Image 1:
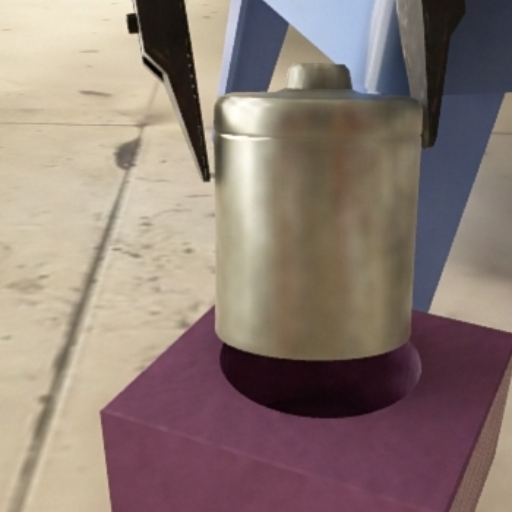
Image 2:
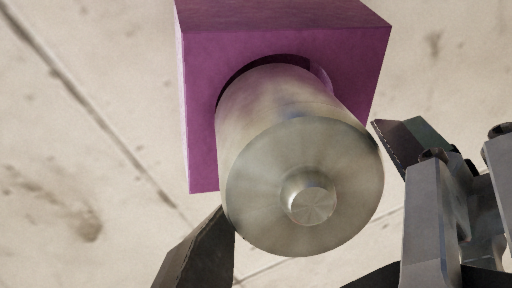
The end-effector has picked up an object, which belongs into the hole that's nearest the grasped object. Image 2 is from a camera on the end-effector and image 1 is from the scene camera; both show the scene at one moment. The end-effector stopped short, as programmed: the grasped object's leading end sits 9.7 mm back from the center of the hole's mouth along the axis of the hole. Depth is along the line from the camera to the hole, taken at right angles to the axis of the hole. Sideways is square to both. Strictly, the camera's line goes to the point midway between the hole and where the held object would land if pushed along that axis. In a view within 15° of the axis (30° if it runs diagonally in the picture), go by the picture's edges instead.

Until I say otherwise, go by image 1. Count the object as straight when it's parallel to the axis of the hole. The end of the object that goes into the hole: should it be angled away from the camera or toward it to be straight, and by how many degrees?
Away from the camera, 15°
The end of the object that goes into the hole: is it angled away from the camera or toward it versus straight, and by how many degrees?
Toward the camera, 15°
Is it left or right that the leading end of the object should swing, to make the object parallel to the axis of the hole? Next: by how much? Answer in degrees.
left, 2°
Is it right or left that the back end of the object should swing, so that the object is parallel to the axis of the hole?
right
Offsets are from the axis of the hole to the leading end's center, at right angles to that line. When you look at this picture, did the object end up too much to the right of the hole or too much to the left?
left
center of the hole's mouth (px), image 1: (320, 357)
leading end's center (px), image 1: (312, 329)
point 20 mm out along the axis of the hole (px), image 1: (323, 300)
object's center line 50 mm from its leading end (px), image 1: (316, 161)
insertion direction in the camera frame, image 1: [-0.03, 0.84, 0.54]
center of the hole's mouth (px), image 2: (275, 110)
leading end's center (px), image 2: (275, 122)
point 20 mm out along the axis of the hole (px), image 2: (286, 133)
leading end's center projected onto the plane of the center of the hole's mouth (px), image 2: (270, 112)
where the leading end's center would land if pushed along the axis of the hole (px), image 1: (311, 356)
